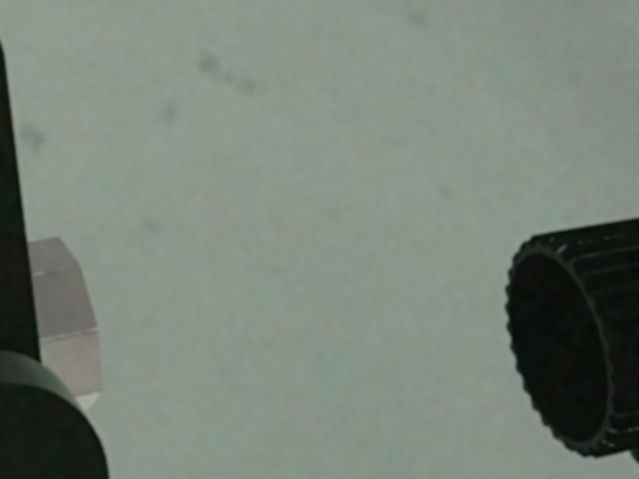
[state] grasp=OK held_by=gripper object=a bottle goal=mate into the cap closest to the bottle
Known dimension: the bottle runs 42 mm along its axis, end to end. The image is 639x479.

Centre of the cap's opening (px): (557, 347)
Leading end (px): (74, 322)
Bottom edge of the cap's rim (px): (582, 443)
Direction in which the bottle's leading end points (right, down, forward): [0.97, -0.16, 0.19]
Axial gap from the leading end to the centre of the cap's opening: 33.8 mm
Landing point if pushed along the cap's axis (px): (519, 235)

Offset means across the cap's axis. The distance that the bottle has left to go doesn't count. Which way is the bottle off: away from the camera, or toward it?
away

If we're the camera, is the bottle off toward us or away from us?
away from us

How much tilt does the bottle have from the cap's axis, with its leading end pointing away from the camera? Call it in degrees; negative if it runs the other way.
-0.4
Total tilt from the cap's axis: 0.4 degrees
